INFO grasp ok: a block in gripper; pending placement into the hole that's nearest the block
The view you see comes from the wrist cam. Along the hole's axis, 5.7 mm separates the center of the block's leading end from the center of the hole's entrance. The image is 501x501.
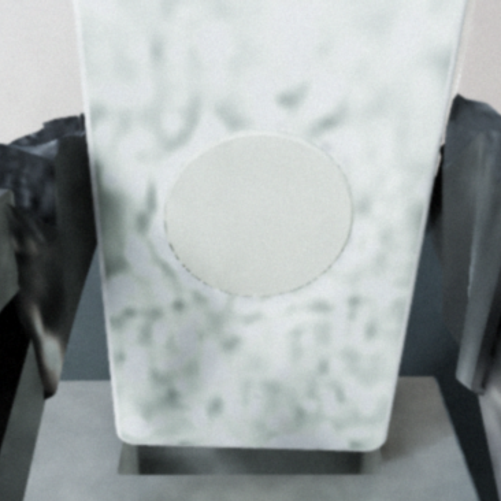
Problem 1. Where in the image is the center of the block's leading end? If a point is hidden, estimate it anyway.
[250, 398]
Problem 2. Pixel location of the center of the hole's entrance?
[248, 432]
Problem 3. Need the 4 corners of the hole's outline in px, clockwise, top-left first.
[131, 396], [367, 393], [385, 474], [116, 474]
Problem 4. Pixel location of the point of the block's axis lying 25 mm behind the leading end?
[253, 253]
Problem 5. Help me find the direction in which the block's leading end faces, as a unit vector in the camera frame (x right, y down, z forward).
[0.07, 0.70, 0.71]
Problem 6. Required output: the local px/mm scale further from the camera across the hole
3.7
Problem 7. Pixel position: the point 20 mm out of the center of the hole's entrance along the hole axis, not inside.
[248, 311]
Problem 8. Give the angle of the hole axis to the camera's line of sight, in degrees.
56 deg
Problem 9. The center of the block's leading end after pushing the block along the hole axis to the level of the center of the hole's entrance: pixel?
[250, 431]
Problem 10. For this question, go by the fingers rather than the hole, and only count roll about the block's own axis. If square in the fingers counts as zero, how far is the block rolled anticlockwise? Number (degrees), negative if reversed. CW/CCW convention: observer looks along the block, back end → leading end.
-1
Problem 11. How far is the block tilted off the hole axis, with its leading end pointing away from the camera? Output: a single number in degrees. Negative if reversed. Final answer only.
11
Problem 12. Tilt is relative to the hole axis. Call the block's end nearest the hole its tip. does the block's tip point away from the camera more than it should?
yes
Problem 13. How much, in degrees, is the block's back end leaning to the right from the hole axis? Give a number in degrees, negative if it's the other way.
1
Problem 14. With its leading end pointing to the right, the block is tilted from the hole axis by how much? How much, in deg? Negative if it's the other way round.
-1
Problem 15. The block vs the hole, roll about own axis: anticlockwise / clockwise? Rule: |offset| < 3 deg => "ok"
ok
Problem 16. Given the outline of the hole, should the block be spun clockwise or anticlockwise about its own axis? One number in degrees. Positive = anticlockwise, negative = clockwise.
2
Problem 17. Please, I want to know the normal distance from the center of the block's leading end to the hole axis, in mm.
0.3 mm
